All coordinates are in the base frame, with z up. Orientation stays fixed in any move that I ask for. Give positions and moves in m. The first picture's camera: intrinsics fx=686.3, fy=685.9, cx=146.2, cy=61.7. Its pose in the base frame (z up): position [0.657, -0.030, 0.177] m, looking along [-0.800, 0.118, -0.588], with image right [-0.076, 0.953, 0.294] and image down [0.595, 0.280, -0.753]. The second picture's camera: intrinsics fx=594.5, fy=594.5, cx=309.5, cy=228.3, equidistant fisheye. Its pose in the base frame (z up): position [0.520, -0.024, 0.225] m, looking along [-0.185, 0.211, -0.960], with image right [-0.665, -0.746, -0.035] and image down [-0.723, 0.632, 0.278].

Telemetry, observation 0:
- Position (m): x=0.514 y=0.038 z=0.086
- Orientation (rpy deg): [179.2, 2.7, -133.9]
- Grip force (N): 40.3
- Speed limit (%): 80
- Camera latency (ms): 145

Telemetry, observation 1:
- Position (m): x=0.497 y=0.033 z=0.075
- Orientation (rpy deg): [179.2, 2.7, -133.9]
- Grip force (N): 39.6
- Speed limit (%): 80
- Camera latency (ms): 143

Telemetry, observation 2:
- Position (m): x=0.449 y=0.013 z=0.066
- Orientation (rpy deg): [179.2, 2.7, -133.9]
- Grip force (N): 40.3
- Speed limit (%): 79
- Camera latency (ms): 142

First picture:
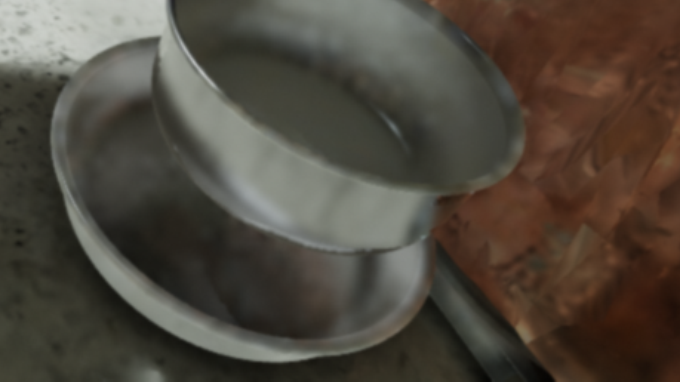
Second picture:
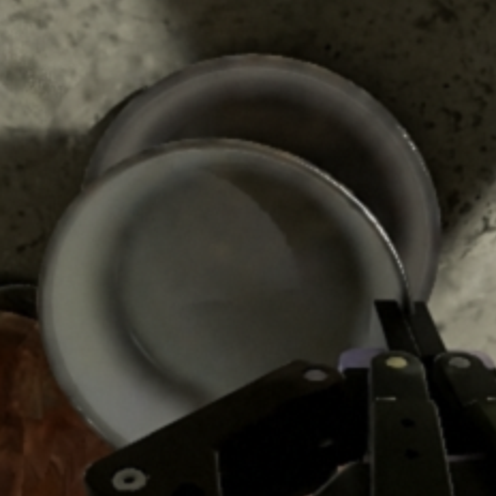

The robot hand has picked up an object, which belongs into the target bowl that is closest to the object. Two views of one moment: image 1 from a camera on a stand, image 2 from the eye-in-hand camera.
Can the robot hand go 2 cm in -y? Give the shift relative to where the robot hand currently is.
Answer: x=0.000 y=-0.020 z=0.000

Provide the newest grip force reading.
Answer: 40.3 N

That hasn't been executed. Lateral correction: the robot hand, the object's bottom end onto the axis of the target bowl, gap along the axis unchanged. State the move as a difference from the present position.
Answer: x=0.006 y=-0.011 z=0.000

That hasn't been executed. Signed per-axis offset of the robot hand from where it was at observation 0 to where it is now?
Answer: x=-0.065 y=-0.025 z=-0.020
